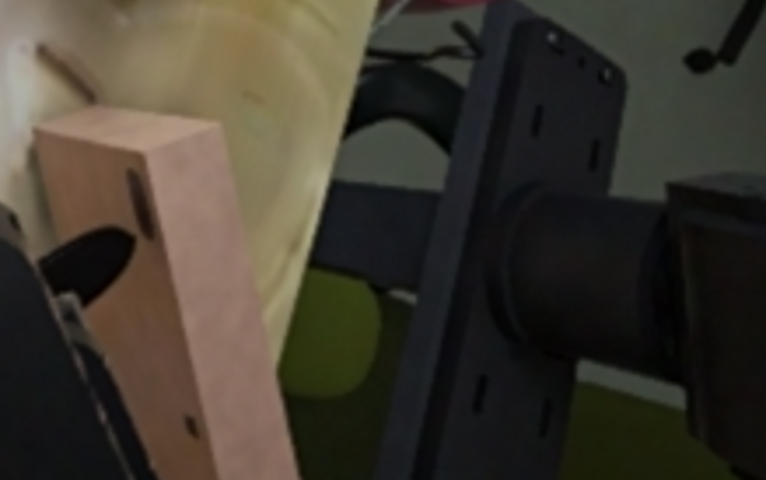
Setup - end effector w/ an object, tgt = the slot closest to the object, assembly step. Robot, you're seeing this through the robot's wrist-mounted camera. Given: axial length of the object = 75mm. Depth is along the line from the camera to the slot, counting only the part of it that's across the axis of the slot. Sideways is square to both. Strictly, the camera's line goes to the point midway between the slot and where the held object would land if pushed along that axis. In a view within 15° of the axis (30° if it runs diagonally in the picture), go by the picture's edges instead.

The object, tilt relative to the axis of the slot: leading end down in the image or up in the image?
Up

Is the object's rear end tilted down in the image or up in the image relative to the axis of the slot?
Down

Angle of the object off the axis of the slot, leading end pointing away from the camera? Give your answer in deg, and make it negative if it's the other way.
1

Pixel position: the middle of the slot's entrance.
(140, 204)

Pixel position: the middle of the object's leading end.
(130, 236)

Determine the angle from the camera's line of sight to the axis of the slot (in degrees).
64

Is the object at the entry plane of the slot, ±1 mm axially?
No

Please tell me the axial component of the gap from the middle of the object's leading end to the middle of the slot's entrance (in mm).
6.6

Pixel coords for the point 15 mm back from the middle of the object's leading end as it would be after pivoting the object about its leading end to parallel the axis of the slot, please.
(75, 260)

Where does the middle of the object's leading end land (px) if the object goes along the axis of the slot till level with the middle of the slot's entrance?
(153, 226)
